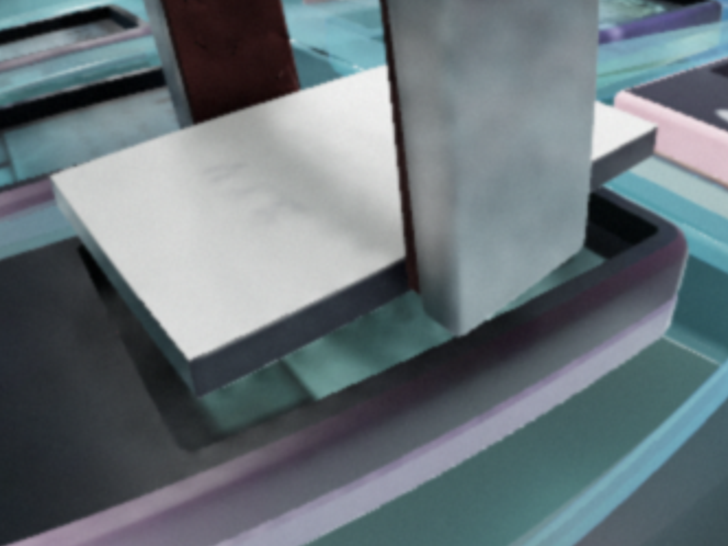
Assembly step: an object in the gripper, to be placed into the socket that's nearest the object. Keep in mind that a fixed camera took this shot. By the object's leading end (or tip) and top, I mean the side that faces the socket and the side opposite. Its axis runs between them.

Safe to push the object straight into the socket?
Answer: Not yet. Turn the object 5.1 degrees clockwise, as seen from its top. Then guide it straight in.
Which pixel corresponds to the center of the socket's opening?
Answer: (370, 240)
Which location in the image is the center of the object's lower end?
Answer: (364, 179)
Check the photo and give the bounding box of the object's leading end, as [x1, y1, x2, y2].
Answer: [57, 72, 654, 400]
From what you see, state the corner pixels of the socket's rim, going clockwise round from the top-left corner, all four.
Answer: (73, 245), (465, 126), (666, 230), (179, 459)
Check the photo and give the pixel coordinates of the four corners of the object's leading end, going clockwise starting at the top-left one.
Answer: (57, 206), (444, 72), (654, 156), (198, 400)
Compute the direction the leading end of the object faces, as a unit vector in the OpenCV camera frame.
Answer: [0.07, 0.86, 0.51]
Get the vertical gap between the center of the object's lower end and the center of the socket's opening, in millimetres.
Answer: 9 mm
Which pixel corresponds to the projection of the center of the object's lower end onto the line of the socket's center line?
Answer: (368, 178)
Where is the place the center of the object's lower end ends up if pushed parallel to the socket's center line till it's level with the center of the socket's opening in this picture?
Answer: (366, 241)
